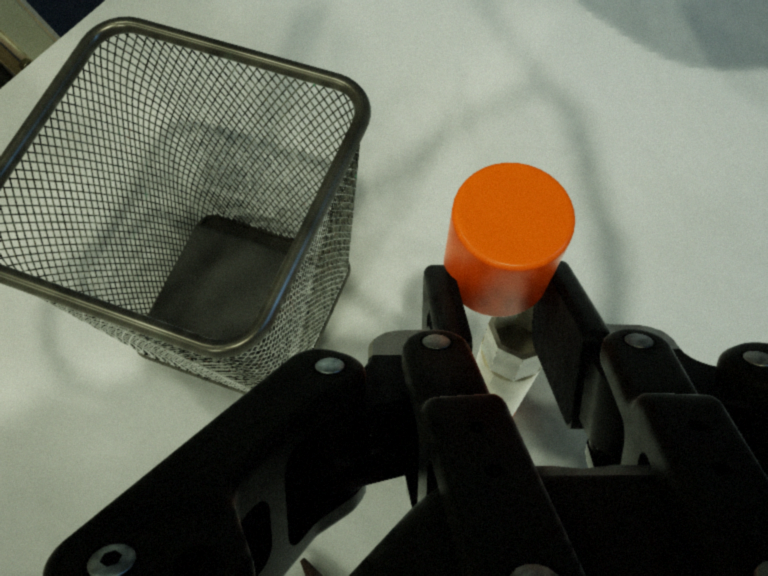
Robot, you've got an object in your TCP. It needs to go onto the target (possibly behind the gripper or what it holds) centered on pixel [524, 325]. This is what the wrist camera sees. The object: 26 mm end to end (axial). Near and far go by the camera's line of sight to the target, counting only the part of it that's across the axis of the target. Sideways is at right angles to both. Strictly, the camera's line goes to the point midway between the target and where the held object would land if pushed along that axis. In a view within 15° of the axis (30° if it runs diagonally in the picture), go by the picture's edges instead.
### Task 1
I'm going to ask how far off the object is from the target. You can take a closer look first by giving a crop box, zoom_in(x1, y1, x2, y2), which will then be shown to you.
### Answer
zoom_in(350, 190, 580, 420)
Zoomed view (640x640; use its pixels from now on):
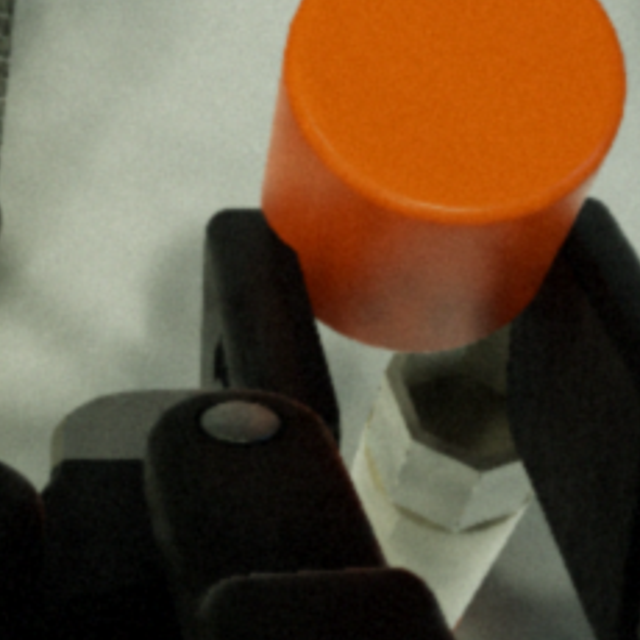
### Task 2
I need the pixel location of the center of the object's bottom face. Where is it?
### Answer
(406, 219)
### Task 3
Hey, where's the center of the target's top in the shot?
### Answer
(484, 378)
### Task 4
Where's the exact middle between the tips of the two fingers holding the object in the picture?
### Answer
(396, 299)
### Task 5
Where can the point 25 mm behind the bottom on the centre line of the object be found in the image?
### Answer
(453, 73)
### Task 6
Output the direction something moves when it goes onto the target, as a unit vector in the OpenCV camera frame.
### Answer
[0.04, 0.39, 0.92]
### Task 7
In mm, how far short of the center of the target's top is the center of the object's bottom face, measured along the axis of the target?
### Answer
35.9 mm
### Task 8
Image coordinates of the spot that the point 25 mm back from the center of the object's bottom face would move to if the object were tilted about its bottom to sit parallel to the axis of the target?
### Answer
(442, 74)
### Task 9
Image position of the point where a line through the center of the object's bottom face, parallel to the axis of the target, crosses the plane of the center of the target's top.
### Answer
(369, 370)
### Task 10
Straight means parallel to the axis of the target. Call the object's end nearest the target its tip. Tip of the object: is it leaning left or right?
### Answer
Left.
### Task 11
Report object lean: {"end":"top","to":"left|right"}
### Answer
{"end":"top","to":"right"}
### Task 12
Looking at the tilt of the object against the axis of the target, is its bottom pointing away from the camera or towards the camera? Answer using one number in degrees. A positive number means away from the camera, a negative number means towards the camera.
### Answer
-1
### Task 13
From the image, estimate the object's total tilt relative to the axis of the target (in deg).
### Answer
2°
